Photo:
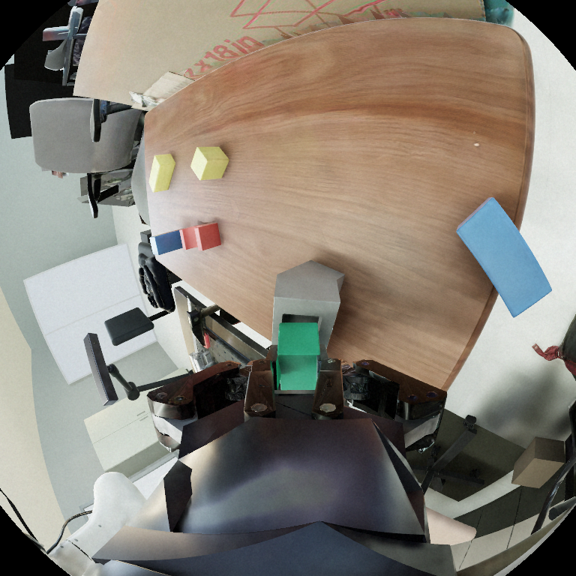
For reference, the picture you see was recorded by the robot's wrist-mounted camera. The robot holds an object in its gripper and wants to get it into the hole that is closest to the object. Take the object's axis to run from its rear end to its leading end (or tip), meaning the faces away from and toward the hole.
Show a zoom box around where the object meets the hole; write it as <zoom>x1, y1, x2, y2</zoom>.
<zoom>240, 280, 360, 400</zoom>
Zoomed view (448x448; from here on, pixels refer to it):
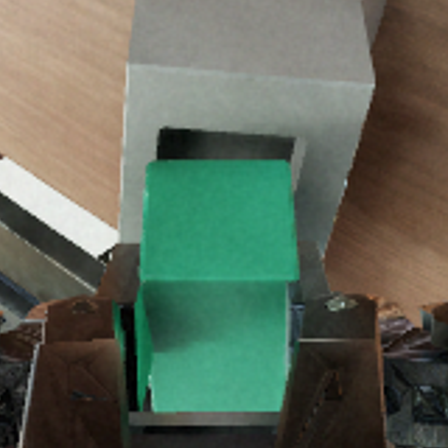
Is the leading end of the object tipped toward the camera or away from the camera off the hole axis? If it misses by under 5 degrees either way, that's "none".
none
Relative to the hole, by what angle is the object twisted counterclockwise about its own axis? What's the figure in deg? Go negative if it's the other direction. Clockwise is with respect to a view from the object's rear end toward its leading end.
6
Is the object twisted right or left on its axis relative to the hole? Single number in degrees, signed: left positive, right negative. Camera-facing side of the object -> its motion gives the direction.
6
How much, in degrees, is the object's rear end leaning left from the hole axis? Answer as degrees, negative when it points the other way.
-1
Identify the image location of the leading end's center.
(217, 250)
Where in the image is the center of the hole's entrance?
(217, 230)
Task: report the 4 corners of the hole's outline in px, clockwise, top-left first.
(158, 126), (308, 138), (264, 312), (142, 303)
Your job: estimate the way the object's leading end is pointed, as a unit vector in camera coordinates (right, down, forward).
[0.03, -0.64, 0.77]
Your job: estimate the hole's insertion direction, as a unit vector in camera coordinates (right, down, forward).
[0.04, -0.62, 0.78]
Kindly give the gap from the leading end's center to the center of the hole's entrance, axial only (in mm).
4.2 mm
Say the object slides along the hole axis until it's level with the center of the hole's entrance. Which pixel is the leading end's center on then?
(218, 235)
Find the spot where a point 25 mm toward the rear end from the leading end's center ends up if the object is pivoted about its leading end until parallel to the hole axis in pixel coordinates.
(215, 347)
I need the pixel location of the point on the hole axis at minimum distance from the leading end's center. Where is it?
(216, 245)
